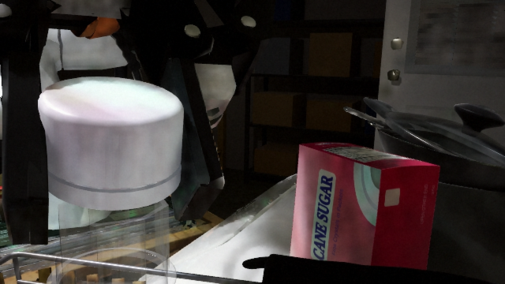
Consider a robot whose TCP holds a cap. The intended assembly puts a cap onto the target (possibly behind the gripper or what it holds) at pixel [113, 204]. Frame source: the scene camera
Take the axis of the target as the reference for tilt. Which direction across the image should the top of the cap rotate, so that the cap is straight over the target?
Left

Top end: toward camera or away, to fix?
away

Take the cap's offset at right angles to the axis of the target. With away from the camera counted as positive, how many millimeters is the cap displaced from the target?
-1.5 mm
